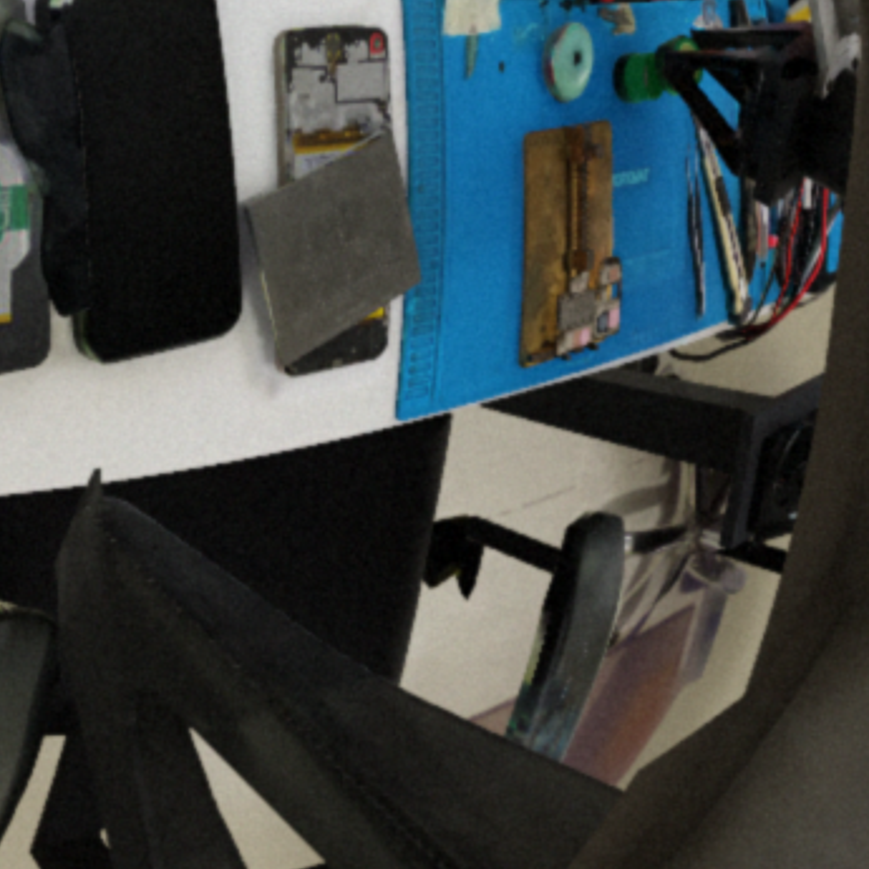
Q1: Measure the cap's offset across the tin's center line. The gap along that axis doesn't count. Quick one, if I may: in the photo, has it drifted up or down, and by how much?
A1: Up, 2.8 mm
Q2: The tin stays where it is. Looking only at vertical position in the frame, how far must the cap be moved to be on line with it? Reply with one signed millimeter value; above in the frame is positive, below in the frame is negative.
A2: -2.8 mm
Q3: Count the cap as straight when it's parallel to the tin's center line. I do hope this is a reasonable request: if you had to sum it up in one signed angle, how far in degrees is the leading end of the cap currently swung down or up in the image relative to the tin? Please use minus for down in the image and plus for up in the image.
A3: -13.6°
